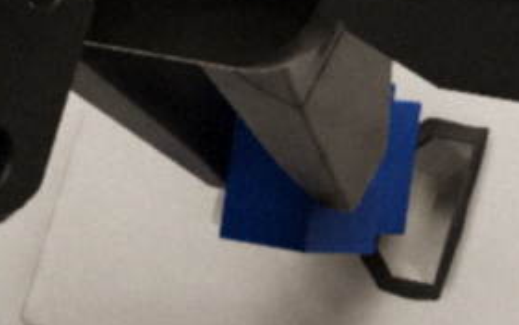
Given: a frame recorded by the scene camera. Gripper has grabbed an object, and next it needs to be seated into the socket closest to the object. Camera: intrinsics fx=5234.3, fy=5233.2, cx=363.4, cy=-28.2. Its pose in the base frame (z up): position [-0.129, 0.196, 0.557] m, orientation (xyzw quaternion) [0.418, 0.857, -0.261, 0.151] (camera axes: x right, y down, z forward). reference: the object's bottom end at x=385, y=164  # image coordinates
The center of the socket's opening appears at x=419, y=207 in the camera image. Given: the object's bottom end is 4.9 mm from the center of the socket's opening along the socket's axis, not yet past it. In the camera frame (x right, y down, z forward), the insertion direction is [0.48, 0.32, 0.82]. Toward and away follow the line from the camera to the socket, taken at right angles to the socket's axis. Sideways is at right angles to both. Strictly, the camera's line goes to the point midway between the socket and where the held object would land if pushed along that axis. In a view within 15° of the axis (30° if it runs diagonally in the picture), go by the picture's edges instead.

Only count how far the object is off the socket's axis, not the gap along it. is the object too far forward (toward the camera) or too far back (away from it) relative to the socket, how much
too far back, 4.5 mm

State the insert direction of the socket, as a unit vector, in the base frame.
[0.00, 0.00, -1.00]

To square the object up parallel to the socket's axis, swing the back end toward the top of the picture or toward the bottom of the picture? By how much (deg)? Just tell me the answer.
up, 15 degrees

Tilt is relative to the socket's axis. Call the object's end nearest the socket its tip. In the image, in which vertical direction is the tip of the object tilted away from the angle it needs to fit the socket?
Up

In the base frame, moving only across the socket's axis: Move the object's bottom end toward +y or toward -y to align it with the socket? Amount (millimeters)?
+y, 4.7 mm

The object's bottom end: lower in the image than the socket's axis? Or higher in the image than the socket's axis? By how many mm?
higher, 2.3 mm

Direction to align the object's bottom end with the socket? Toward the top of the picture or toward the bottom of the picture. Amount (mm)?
down, 2.3 mm

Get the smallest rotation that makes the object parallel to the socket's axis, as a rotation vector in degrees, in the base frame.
[7, -14, 0]
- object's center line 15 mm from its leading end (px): x=320, y=161
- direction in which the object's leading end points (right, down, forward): [0.52, 0.06, 0.85]
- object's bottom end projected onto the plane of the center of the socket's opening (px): x=403, y=175
